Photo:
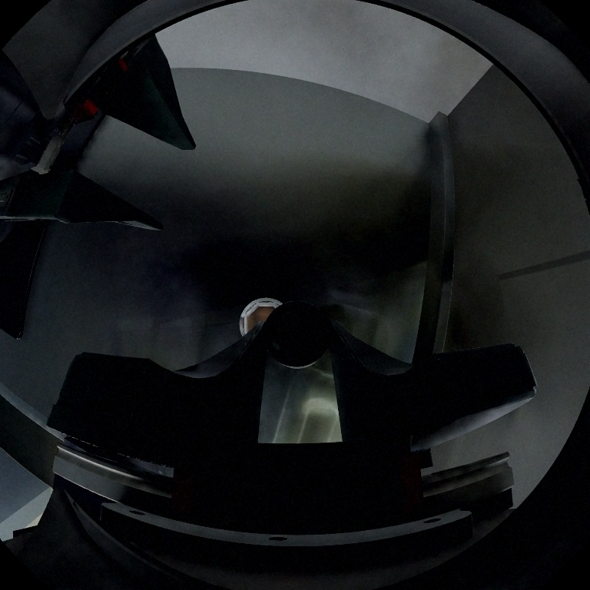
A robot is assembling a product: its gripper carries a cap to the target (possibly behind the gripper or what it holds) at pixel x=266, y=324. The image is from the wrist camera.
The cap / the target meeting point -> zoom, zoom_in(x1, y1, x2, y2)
zoom_in(200, 260, 380, 440)
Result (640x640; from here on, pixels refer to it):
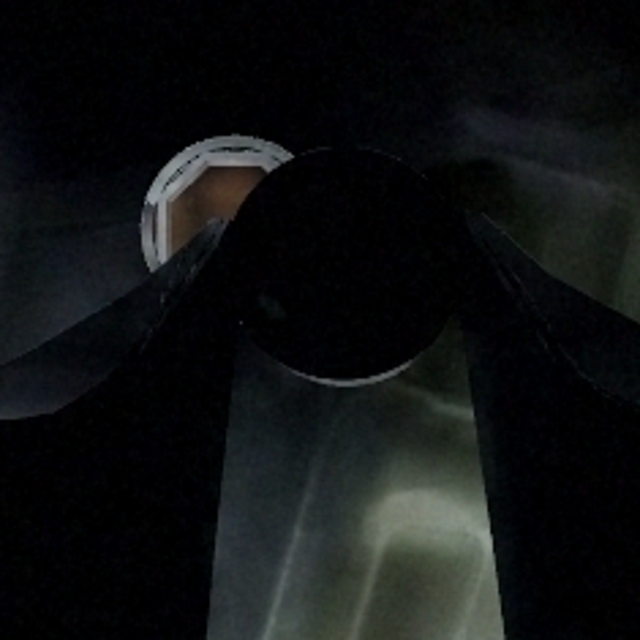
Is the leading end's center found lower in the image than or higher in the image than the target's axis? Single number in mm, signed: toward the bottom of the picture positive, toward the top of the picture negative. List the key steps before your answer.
Leading end at [346, 277], target at [235, 228]
Gap along the axis ≈ 19.0 mm
Pushed straight on, it lands at [334, 273]
Its miss has a component of 44.6 px toward the bottom of the picture
Scale that way ≈ 5.29 px/mm
Offset = 44.6 / 5.29 = 8.4 mm
=> 8.4
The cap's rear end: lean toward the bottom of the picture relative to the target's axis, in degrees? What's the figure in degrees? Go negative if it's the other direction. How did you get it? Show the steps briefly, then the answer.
Leading end at [346, 277]
10 mm back along its center line: [344, 268]
If it were straight, that would be at [354, 280]
The difference has a component of 12.1 px toward the top of the picture
At about 6.27 px/mm, that's 12.1 / 6.27 = 1.9 mm
Its rear end leans asin(1.9 / 10) = 11° that way, so its leading end points toward the bottom of the picture
=> -11
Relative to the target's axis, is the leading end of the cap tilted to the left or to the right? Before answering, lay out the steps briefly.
Leading end at [346, 277]
10 mm back along its center line: [344, 268]
If it were straight, that would be at [354, 280]
The difference has a component of 9.4 px to the left
At about 6.25 px/mm, that's 9.4 / 6.25 = 1.5 mm
Its rear end leans asin(1.5 / 10) = 9° that way, so its leading end points to the right
=> right
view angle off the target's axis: 1°
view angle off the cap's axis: 9°
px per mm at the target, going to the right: 5.3
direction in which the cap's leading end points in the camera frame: [0.04, 0.31, 0.95]
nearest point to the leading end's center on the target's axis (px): [236, 227]
